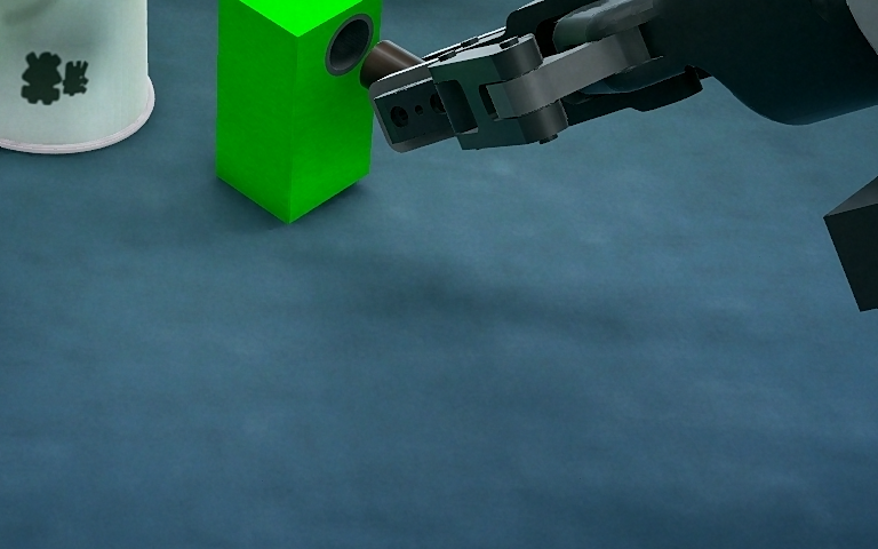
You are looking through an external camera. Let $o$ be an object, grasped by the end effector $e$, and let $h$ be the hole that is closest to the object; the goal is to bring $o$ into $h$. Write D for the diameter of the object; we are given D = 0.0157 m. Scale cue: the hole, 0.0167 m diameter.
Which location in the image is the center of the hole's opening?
[349, 44]
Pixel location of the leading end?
[375, 63]
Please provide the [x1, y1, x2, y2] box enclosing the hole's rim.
[329, 19, 369, 70]
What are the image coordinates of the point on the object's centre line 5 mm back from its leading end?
[389, 71]
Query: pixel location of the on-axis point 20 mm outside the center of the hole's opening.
[398, 75]
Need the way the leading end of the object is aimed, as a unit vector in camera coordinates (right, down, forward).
[-0.79, -0.47, 0.40]
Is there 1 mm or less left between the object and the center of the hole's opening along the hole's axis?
No
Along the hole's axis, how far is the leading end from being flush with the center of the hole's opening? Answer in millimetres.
10.8 mm
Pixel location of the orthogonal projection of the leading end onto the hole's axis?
[375, 61]
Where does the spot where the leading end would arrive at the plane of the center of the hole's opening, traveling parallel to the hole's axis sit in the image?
[349, 47]
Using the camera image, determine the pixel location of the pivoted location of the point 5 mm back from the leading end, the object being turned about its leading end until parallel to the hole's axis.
[388, 71]
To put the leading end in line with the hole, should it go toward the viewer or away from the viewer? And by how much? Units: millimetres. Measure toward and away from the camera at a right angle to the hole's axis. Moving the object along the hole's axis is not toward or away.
Toward, 0.7 mm
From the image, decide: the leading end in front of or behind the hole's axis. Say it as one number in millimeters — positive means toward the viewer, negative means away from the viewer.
-0.7
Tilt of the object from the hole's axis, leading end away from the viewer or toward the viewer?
Toward
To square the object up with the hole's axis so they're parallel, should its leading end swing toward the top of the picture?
Yes
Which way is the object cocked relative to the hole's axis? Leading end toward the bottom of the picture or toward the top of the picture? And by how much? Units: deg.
Down, 2°
